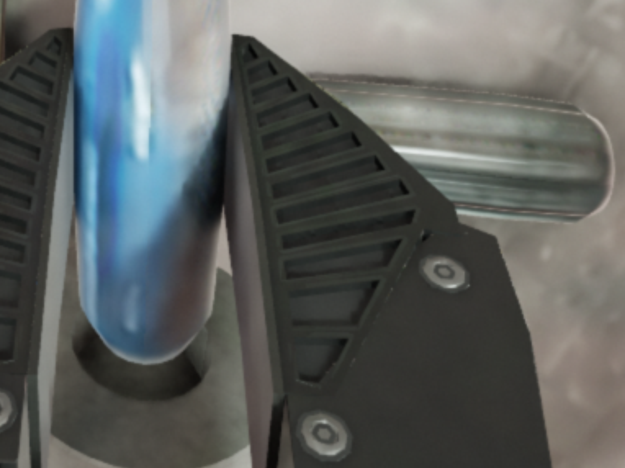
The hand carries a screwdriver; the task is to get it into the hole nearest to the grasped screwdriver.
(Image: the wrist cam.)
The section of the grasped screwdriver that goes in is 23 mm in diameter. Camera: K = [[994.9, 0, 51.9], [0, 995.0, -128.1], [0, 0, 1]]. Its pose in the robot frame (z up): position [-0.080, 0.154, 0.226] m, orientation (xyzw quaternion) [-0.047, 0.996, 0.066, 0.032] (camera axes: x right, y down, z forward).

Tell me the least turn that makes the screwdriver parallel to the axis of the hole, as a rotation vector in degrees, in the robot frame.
[0, -1, -4]

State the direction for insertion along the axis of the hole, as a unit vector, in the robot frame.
[-0.01, 0.97, -0.24]

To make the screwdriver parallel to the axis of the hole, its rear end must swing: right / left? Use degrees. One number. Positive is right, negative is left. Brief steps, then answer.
Leading end at [144, 333]
50 mm back along its center line: [153, 90]
If it were straight, that would be at [175, 92]
The difference has a component of 21.9 px left
At about 6.44 px/mm, that's 21.9 / 6.44 = 3.4 mm
Its rear end leans asin(3.4 / 50) = 4° that way, so its leading end points right
Answer: +4

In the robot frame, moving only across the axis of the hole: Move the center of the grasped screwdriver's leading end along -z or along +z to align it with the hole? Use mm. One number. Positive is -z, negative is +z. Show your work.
Move right ≈ -0.4 mm, along [-1.00, 0.01, 0.09]
Move to the far side ≈ 3.2 mm, along [-0.09, -0.24, -0.97]
z: -0.4 × 0.09 + 3.2 × -0.97 = -3.1 mm
Answer: +3.1

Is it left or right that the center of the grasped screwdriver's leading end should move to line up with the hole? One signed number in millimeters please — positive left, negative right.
+0.4

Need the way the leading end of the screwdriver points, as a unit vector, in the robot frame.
[-0.08, 0.97, -0.24]

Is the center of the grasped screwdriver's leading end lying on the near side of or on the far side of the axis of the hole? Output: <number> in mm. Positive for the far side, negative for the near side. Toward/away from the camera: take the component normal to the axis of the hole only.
-3.2

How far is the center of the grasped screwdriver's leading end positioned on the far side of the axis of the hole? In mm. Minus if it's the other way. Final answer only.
-3.2
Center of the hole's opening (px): [141, 340]
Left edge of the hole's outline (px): [71, 326]
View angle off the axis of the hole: 44 deg
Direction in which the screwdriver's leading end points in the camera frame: [0.01, 0.93, 0.36]
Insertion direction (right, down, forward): [-0.06, 0.93, 0.37]
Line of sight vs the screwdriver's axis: 44 deg
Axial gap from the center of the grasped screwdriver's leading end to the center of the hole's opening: 5.1 mm
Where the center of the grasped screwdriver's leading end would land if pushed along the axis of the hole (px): [141, 354]
